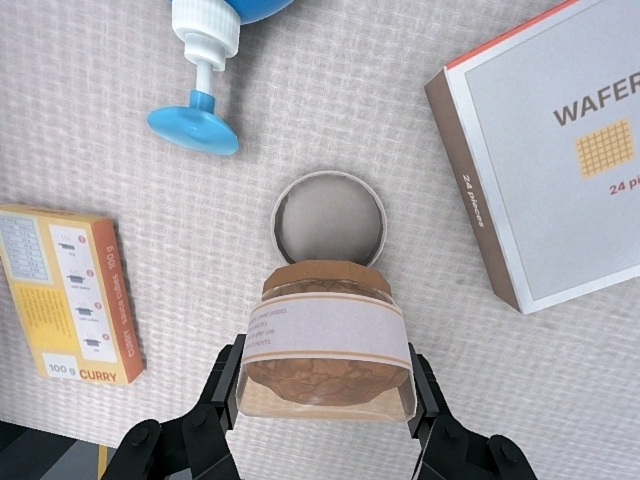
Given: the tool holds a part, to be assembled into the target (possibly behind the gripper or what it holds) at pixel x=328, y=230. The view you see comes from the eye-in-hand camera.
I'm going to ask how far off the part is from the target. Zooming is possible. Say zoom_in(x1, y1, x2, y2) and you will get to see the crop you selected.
zoom_in(150, 100, 520, 470)
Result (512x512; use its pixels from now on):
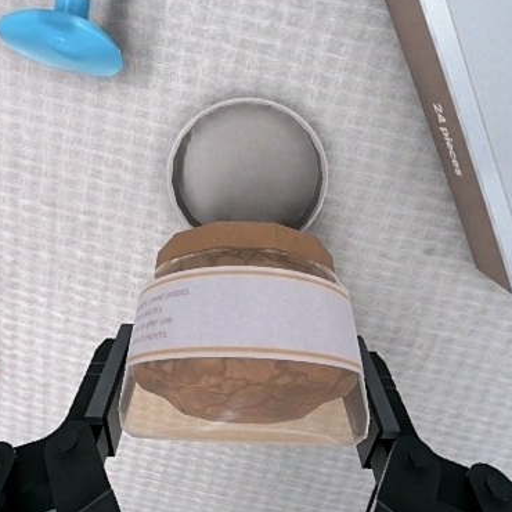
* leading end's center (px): (244, 264)
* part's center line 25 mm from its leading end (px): (243, 322)
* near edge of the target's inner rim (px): (250, 102)
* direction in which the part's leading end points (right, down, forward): [0.03, -0.81, 0.59]
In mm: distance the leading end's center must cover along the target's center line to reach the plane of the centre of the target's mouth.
Hard to tell when looking along the axis: probably 20 to 38 mm. A look from the side would settle it.
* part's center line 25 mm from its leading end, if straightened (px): (243, 295)
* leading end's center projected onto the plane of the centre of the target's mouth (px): (245, 237)
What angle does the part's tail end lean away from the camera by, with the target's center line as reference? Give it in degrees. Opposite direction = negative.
38.9
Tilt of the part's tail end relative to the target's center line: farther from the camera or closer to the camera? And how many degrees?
38.9 degrees farther
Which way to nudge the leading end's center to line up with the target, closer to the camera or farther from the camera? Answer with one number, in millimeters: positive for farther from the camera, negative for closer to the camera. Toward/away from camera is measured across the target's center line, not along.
-31.3
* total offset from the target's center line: 31.3 mm
